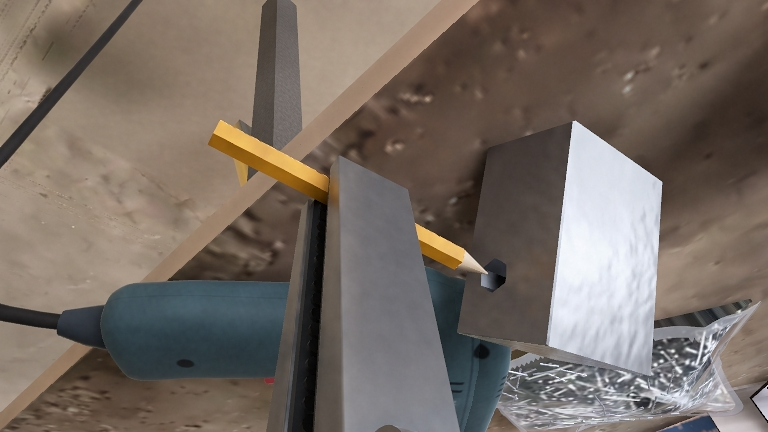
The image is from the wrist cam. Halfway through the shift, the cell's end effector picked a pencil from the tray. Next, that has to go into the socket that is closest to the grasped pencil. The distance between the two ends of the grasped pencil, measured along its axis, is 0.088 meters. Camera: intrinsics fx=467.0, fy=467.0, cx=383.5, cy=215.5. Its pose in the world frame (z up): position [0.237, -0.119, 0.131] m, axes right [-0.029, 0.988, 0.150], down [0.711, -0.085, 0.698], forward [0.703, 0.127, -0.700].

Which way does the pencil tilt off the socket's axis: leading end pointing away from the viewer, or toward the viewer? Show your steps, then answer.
Leading end at (487, 273)
50 mm back along its center line: (348, 201)
If it were straight, that would be at (350, 222)
The difference has a component of 12.6 px away from the viewer
At about 1.65 px/mm, that's 12.6 / 1.65 = 7.6 mm
Its rear end leans asin(7.6 / 50) = 9° that way, so its leading end points toward the viewer
Final answer: Toward
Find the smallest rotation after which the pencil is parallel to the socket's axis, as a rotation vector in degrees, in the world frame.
[-9, 6, -1]
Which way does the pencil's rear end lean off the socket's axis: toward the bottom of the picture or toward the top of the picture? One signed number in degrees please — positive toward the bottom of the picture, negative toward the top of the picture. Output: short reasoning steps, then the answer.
Leading end at (487, 273)
50 mm back along its center line: (348, 201)
If it were straight, that would be at (350, 222)
The difference has a component of 18.7 px toward the top of the picture
At about 3.8 px/mm, that's 18.7 / 3.8 = 4.9 mm
Its rear end leans asin(4.9 / 50) = 6° that way, so its leading end points toward the bottom of the picture
Final answer: -6
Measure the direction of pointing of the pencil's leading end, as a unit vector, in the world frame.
[0.53, 0.83, 0.18]
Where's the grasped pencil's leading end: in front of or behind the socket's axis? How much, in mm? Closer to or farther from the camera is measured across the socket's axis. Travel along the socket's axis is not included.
In front, 1.6 mm
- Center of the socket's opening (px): (493, 275)
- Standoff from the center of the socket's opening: 4.2 mm
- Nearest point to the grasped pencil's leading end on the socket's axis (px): (484, 271)
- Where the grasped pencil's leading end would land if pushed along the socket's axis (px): (496, 277)
